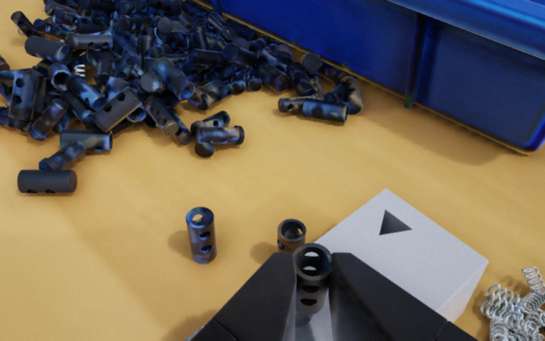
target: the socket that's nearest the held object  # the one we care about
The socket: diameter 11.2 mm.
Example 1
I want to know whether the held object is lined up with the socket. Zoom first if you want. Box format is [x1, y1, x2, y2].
[240, 200, 380, 340]
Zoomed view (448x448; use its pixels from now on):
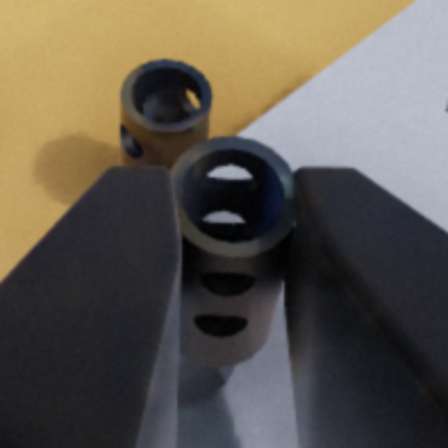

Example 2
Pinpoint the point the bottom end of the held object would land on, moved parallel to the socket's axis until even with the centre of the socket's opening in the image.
(210, 365)

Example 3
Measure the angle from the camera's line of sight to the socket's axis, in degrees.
30.3 degrees

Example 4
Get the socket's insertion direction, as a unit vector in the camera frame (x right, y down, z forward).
[0.00, 0.71, 0.71]

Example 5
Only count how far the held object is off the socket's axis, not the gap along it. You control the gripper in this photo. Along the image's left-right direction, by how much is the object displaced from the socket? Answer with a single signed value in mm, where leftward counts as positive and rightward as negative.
-3.4 mm

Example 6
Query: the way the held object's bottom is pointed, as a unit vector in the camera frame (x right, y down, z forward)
[-0.01, 0.61, 0.80]

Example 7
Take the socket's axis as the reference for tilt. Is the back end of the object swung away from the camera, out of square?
No

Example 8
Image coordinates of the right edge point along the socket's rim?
(242, 344)

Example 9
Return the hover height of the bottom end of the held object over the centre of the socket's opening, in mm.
7.4 mm

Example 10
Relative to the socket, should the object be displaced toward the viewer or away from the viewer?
Away from the viewer

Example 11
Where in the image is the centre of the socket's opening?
(166, 338)

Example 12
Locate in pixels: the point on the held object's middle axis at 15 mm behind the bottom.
(229, 216)

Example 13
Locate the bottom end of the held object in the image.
(215, 312)

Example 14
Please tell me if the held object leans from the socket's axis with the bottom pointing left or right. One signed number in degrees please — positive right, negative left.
-1.3

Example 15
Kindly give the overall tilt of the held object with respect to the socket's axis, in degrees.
7.6 degrees
